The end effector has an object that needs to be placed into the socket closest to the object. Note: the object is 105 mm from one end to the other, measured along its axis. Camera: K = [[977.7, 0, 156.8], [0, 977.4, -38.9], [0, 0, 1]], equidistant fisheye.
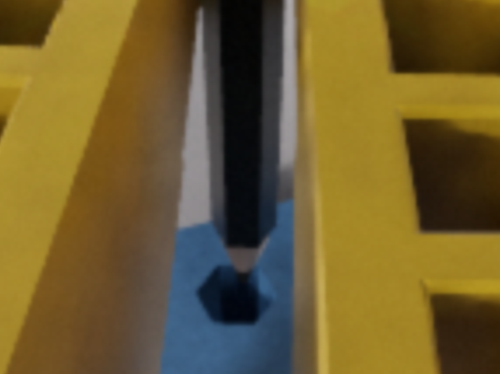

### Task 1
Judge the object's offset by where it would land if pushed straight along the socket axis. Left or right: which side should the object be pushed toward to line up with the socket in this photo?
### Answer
left
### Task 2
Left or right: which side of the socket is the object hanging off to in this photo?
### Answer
right
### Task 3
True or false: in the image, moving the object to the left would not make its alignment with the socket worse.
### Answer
True
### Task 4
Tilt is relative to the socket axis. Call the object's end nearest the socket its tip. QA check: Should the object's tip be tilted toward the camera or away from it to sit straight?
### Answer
The tip should be tilted 2° toward the camera.
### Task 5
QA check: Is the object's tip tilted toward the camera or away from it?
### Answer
The tip is tilted 2° away from the camera.
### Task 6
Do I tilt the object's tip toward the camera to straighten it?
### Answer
Yes.
